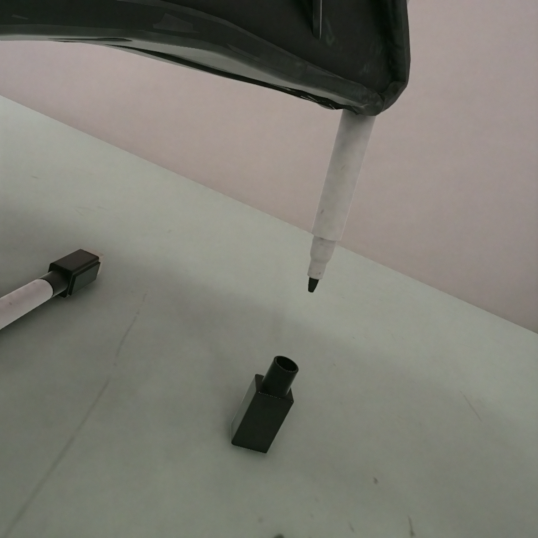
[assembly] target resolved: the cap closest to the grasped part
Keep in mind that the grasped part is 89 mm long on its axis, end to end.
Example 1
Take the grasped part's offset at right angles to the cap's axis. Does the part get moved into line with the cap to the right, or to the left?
right
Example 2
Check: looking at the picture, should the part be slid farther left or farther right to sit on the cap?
Farther right
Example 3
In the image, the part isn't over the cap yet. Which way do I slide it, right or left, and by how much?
Right, 3.4 mm
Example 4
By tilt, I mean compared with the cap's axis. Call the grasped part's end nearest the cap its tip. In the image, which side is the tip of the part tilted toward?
Right
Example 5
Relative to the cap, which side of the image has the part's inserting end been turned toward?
Right
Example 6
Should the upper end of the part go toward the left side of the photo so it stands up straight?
No
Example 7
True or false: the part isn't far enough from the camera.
True
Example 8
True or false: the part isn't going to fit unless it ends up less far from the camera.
False
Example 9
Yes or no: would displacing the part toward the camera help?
No
